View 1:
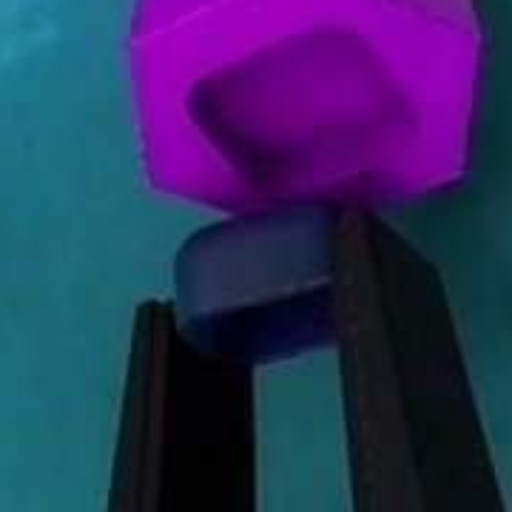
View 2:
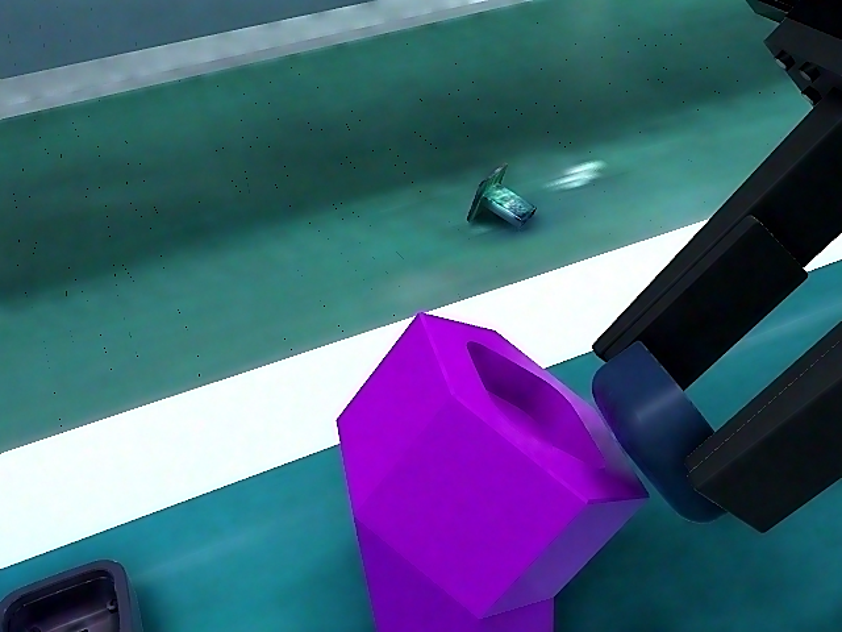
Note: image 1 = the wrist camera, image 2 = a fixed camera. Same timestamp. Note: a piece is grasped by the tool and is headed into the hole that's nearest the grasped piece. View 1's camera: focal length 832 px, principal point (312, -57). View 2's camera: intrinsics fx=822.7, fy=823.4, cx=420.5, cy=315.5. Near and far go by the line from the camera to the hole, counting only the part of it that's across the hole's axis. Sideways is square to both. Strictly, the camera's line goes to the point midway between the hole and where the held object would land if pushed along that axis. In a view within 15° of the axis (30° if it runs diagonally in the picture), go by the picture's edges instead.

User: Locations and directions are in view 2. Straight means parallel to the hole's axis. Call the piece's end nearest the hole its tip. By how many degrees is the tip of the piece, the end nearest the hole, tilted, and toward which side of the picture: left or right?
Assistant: 12° to the left
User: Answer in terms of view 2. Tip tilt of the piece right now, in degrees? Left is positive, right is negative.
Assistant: +12°
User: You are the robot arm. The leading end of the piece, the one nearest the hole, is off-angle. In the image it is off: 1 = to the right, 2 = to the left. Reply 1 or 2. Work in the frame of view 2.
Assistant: 2
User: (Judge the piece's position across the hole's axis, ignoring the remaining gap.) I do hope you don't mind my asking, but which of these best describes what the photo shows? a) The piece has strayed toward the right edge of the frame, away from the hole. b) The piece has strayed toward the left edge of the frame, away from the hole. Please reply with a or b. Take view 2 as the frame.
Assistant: a
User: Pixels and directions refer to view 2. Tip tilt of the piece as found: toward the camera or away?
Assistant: As found, the tip is tilted 11° toward the camera.
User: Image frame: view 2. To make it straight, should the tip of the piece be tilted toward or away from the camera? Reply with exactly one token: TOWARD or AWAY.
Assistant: AWAY
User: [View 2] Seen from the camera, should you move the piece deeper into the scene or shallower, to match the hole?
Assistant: Deeper
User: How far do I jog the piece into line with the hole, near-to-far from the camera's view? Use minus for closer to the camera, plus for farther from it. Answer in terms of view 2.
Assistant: +1.0 mm
